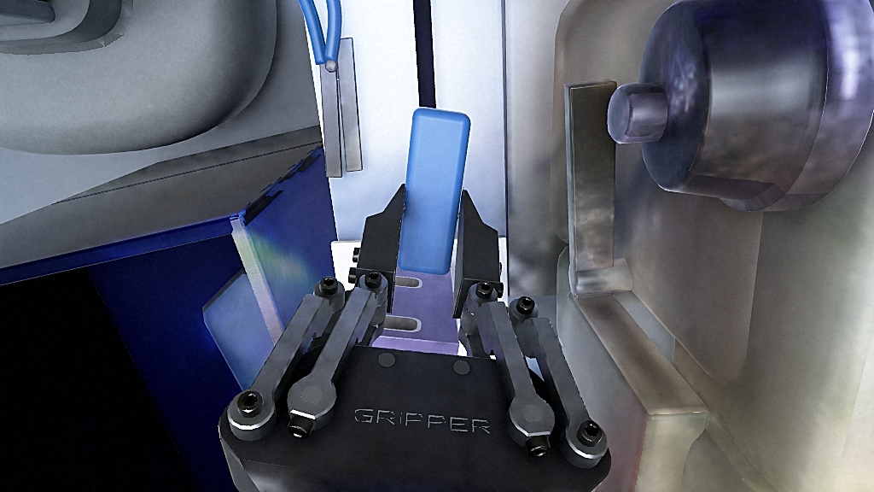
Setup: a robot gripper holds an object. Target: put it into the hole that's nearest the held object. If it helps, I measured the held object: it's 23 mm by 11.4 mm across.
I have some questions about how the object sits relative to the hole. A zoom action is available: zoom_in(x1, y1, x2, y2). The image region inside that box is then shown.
zoom_in(280, 80, 630, 430)
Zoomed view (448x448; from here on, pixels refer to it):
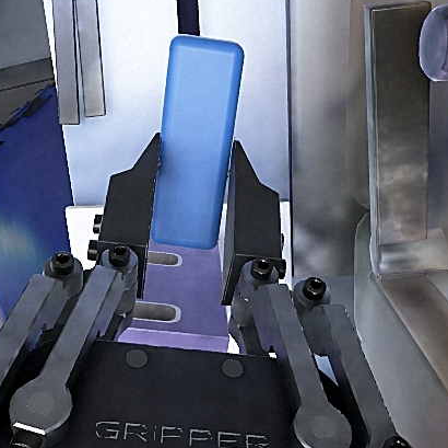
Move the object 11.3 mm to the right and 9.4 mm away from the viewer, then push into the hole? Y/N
No. That move goes the wrong way. Move the object 11.3 mm to the left and 9.4 mm away from the viewer. Then slide it straight in.
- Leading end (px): [183, 244]
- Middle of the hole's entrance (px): [143, 310]
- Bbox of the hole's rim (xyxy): [110, 300, 175, 320]
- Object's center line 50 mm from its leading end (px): [202, 97]
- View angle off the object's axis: 67.9°
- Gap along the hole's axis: 31.6 mm
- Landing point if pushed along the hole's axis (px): [173, 326]
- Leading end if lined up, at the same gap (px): [151, 230]
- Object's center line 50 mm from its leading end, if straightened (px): [201, 97]
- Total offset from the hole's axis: 14.7 mm
